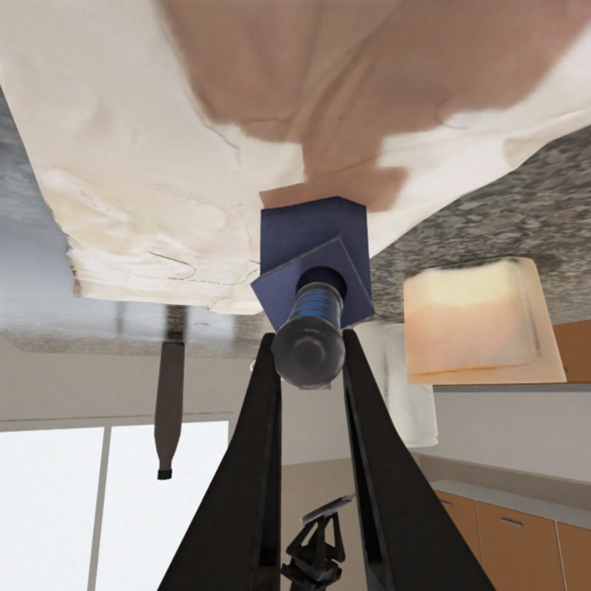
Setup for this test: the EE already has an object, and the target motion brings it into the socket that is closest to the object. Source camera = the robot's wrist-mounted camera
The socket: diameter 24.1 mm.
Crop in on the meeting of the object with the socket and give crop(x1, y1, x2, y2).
crop(220, 240, 390, 410)
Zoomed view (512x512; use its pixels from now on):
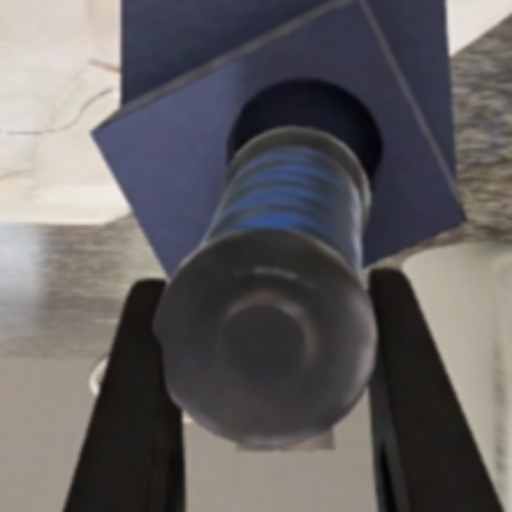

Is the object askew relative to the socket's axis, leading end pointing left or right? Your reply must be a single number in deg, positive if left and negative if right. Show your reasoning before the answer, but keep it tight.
Leading end at [295, 197]
50 mm back along its center line: [269, 316]
If it were straight, that would be at [262, 325]
The difference has a component of 7.1 px right
At about 10.27 px/mm, that's 7.1 / 10.27 = 0.7 mm
Its tail end leans asin(0.7 / 50) = 1° that way, so its leading end points left
Answer: +1

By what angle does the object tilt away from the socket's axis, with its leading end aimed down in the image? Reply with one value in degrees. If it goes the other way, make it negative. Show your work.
Leading end at [295, 197]
50 mm back along its center line: [269, 316]
If it were straight, that would be at [262, 325]
The difference has a component of 9.4 px up in the image
At about 9.72 px/mm, that's 9.4 / 9.72 = 1.0 mm
Its tail end leans asin(1.0 / 50) = 1° that way, so its leading end points down in the image
Answer: +1

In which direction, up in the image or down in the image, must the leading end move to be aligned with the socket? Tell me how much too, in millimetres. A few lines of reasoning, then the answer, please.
Leading end at [295, 197], socket at [304, 156]
Gap along the axis ≈ 17.1 mm
Pushed straight in, it lands at [302, 169]
Its miss has a component of 13.9 px down in the image
Scale that way ≈ 6.35 px/mm
Offset = 13.9 / 6.35 = 2.2 mm
Answer: Up, 2.2 mm
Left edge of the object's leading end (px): [222, 195]
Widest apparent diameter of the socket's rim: 159 px
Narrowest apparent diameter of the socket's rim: 153 px
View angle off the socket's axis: 13°
